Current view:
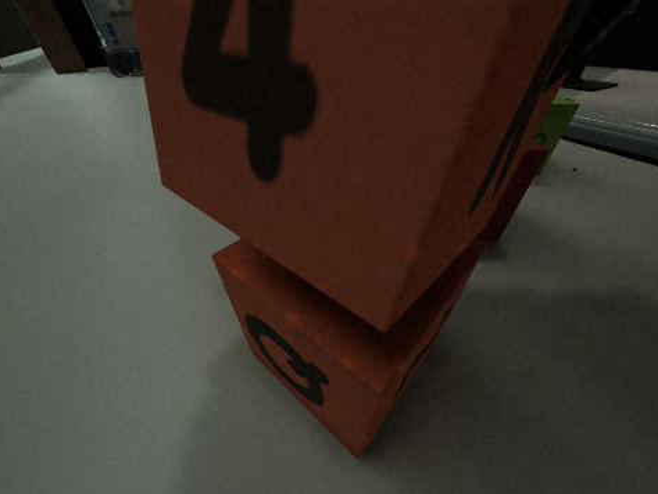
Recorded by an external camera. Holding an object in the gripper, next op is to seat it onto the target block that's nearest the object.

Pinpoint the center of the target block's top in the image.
[351, 248]

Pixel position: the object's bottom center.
[339, 209]

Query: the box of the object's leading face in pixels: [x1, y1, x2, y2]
[160, 170, 484, 336]

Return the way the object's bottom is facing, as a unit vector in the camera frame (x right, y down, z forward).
[-0.17, 0.83, 0.53]

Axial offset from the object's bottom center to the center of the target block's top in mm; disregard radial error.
12.0 mm

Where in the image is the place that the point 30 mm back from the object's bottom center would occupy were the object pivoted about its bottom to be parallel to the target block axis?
[345, 12]

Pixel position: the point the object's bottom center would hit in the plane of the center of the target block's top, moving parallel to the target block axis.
[338, 252]

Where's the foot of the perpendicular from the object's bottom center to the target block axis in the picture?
[355, 205]

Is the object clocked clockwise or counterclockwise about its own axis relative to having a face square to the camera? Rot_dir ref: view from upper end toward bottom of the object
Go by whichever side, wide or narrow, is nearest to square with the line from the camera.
Clockwise

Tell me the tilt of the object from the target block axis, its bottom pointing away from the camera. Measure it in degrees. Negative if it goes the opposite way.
-12

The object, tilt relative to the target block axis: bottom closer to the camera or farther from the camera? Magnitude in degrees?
Closer, 12 deg

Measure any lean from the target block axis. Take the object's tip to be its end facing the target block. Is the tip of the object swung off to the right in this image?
No.

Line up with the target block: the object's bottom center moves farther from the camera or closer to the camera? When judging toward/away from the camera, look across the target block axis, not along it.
Farther

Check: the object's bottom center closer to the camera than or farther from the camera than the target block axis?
Closer
